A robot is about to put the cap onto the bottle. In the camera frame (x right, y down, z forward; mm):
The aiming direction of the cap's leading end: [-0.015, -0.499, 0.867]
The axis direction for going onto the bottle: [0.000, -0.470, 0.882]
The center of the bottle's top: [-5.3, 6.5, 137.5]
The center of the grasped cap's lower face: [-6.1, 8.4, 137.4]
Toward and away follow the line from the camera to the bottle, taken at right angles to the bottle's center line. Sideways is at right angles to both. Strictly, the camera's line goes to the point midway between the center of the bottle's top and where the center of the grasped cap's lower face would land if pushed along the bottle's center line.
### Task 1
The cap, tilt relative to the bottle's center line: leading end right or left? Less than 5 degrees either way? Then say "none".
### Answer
none
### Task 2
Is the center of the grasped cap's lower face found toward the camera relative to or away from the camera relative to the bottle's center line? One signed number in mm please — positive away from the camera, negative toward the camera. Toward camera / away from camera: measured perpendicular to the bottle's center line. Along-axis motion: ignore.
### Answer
1.8
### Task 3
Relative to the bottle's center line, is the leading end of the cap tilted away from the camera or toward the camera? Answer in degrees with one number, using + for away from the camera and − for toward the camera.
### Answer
-1.8
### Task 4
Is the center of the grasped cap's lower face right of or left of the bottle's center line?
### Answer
Left
